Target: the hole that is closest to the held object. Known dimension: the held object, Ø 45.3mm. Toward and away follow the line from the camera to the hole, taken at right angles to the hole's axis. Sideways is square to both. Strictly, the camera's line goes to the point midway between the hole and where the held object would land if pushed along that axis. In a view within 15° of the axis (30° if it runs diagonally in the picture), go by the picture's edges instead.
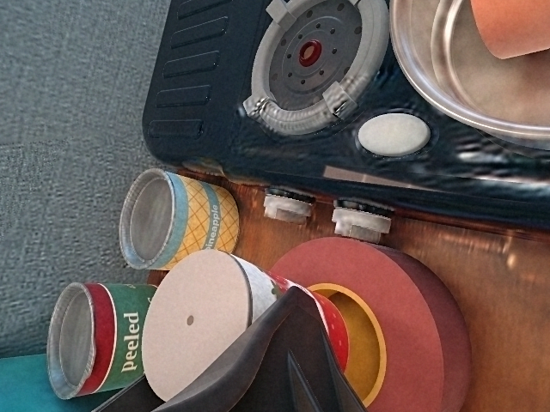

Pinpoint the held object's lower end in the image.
[300, 346]

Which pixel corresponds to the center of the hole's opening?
[326, 347]

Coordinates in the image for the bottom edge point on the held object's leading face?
[305, 409]

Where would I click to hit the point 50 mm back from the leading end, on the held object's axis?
[216, 326]

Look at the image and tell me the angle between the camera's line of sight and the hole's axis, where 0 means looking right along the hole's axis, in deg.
34°

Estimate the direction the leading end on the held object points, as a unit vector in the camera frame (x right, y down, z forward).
[0.58, 0.40, 0.71]

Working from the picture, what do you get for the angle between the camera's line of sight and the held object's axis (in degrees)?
33°

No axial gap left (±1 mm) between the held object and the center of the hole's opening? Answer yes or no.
no

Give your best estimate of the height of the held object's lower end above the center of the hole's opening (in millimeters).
11 mm

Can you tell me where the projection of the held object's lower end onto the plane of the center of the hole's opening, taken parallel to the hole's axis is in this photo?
[315, 344]

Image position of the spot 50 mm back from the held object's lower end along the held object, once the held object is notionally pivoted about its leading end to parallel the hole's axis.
[204, 363]

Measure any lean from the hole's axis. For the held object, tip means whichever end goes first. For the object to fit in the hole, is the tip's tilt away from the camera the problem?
Yes

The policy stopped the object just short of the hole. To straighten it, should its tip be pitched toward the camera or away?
Its tip should be pitched toward the camera.

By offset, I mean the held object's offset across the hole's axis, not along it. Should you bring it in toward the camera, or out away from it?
In toward the camera

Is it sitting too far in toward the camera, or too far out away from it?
Too far out away from it

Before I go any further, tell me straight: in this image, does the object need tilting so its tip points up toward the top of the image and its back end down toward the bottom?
Yes
